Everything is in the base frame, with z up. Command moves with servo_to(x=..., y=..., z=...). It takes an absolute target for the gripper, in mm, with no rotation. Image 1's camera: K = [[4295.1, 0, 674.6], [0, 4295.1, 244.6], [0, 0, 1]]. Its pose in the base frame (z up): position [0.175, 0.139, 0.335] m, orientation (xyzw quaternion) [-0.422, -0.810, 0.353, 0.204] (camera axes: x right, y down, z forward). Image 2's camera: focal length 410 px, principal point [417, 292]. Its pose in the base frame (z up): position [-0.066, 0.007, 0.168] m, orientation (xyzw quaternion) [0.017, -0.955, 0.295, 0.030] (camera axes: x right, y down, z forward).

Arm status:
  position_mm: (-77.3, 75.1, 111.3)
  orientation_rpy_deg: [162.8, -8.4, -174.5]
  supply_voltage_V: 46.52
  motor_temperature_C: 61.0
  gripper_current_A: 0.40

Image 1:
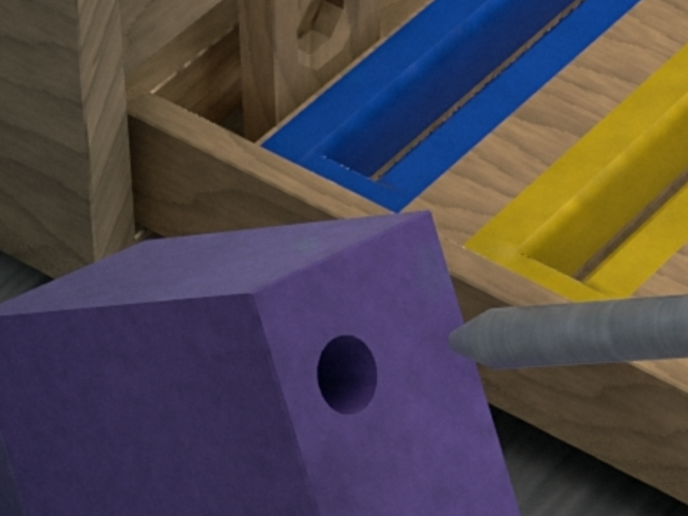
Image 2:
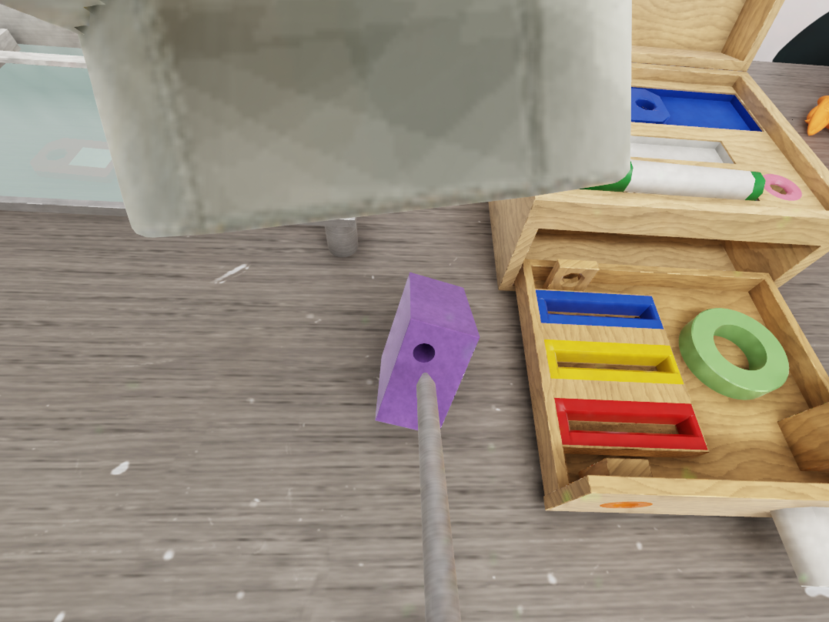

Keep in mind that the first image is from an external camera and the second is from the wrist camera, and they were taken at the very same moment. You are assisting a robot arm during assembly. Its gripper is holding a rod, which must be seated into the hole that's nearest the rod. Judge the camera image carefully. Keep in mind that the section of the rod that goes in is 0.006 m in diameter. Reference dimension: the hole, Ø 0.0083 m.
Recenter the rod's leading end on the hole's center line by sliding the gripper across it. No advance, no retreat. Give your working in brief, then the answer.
Now at (-77.3, 75.1, 111.3)
Move by (-0.6, 1.8, -2.8)
x: -77.3 - 0.6 = -77.9
y: 75.1 + 1.8 = 76.9
z: 111.3 - 2.8 = 108.5
Answer: servo_to(x=-77.9, y=76.9, z=108.5)
